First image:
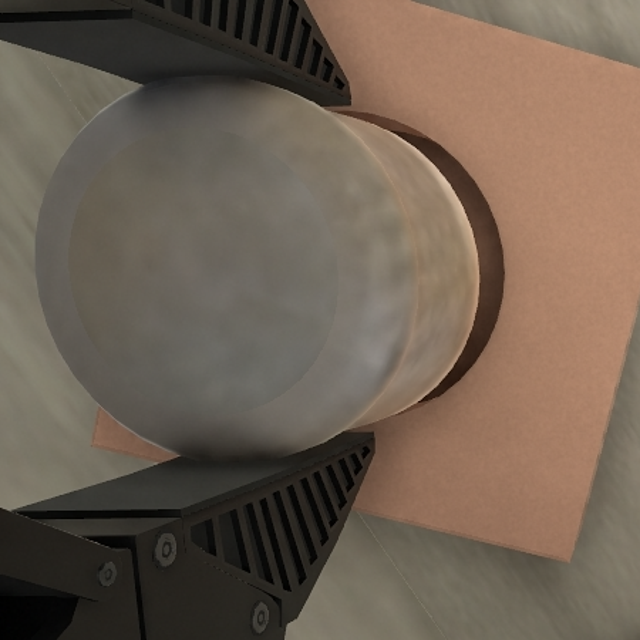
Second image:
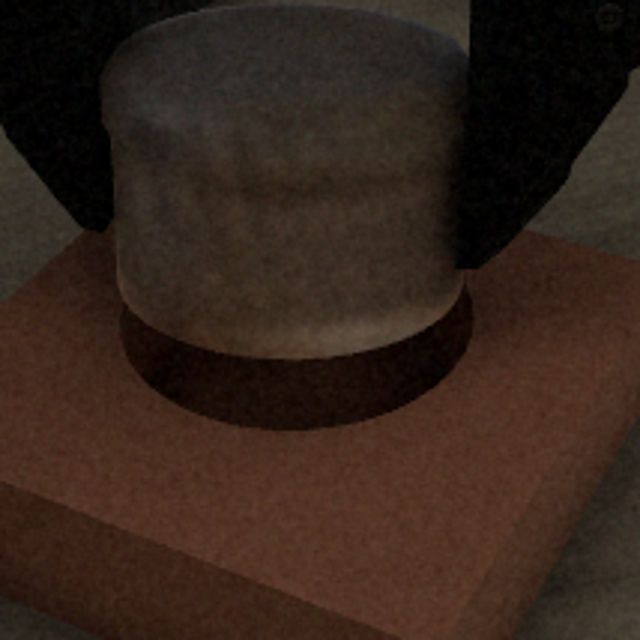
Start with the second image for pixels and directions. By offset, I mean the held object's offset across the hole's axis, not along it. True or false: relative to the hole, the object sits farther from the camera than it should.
True
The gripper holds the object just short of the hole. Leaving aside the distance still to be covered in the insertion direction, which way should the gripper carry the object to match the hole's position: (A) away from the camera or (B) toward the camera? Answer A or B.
B
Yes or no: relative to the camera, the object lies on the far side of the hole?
Yes
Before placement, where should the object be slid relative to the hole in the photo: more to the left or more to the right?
It should be slid more to the right.
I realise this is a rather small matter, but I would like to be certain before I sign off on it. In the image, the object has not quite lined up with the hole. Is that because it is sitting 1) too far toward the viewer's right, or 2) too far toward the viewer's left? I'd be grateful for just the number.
2
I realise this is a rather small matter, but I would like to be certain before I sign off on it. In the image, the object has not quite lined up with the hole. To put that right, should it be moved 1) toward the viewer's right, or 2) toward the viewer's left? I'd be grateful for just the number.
1
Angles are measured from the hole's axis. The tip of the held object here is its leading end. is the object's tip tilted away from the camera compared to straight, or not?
no
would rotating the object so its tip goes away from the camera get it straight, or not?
yes
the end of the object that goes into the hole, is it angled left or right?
left
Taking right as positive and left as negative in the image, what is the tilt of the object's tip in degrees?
-2°
